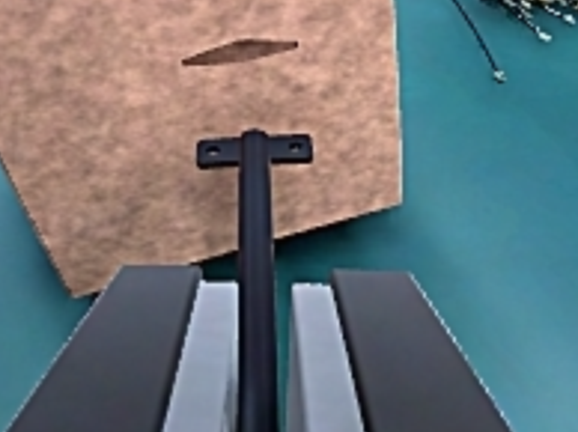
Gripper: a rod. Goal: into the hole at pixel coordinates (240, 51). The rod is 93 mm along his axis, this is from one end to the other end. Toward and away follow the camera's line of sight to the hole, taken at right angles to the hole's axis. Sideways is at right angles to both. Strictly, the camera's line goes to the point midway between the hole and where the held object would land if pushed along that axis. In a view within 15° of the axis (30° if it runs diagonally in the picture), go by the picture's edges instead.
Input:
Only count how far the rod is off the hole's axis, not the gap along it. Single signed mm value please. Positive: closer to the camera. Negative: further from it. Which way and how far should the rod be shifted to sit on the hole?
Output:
10.1

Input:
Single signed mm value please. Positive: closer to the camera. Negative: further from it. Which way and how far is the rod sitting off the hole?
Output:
-10.1

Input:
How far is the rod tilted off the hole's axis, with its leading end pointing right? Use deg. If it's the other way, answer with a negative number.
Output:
10

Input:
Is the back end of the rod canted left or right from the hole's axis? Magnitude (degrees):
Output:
10° left

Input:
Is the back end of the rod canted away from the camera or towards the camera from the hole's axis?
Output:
towards

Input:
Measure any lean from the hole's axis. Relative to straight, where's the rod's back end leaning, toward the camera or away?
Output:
It's leaning toward the camera.

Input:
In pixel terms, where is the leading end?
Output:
(253, 137)

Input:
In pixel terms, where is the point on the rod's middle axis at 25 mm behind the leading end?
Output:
(255, 229)

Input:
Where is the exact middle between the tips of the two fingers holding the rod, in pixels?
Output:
(260, 427)

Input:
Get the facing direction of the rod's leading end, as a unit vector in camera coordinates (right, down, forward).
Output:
[0.03, -0.71, 0.70]

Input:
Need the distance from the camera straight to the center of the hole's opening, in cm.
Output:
12.8 cm

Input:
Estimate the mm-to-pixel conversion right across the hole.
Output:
6.3

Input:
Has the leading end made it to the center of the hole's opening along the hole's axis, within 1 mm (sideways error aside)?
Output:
no

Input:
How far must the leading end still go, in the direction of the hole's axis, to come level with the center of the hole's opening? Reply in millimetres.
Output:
9.2 mm

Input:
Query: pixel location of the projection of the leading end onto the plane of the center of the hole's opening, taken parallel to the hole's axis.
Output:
(240, 105)
